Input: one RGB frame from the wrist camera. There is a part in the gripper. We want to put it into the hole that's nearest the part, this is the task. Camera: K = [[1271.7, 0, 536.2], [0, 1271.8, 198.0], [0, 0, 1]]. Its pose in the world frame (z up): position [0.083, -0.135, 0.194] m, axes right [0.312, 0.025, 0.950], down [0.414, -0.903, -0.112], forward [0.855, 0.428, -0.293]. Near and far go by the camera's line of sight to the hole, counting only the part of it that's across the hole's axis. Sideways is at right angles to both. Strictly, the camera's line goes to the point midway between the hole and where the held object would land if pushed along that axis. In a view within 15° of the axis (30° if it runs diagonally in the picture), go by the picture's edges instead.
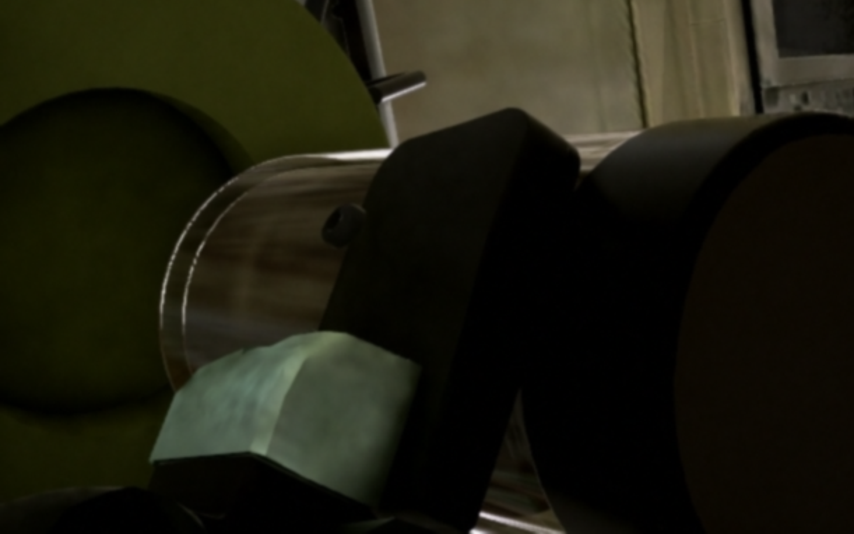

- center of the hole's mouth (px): [116, 263]
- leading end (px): [300, 311]
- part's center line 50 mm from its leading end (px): [529, 336]
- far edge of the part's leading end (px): [414, 365]
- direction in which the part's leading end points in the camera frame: [-0.65, 0.01, 0.76]
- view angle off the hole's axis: 21°
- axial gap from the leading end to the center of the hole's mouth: 13 mm
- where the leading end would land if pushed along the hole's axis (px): [261, 293]
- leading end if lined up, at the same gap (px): [149, 280]
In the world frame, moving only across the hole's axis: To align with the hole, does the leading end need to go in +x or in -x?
-x
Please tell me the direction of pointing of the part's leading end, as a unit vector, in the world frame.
[0.45, 0.30, -0.84]
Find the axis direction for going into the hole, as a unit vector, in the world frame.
[0.44, 0.44, -0.78]
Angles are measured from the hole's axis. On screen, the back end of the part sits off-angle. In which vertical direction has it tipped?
Up
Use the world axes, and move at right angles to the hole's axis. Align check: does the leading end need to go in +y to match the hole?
no
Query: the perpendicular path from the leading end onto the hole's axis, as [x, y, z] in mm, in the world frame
[-19.1, -1.6, -11.6]
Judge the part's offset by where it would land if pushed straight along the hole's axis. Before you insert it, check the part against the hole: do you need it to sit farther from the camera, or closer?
Closer
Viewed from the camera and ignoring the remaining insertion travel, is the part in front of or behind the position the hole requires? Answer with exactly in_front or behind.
behind
